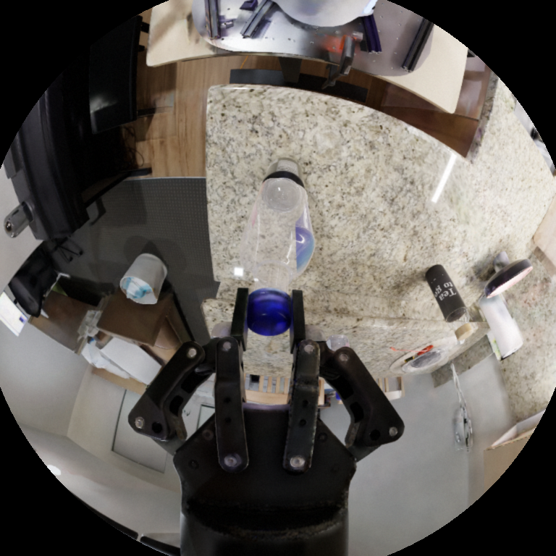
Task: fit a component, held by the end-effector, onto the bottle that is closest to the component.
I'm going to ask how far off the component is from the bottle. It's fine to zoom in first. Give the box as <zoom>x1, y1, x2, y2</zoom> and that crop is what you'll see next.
<zoom>210, 250, 310, 350</zoom>
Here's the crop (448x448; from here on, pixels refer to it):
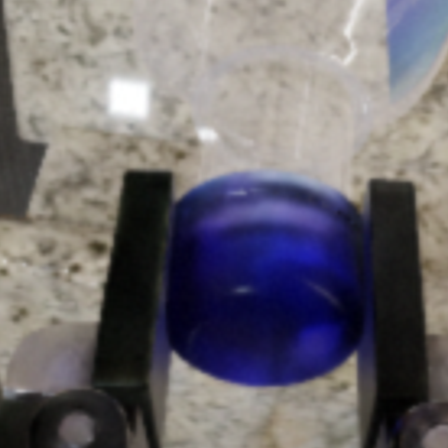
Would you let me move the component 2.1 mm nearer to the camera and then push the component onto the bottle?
Not yet. That move goes the wrong way. Swing the component's tail end 3.1° to the left, pivoting on its leading end. Move the component 2.1 mm further from the camera. Then push it straight on.
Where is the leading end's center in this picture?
[266, 234]
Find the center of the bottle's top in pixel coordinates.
[272, 207]
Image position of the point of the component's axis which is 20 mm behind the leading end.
[262, 346]
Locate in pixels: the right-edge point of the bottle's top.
[351, 215]
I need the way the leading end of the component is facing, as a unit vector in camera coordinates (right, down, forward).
[0.00, -0.71, 0.70]
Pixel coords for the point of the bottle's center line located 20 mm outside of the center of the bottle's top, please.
[261, 311]
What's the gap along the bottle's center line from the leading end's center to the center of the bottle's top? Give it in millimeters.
7.2 mm
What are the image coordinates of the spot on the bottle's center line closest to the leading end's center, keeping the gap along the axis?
[268, 243]
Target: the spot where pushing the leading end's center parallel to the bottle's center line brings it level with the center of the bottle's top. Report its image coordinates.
[269, 198]
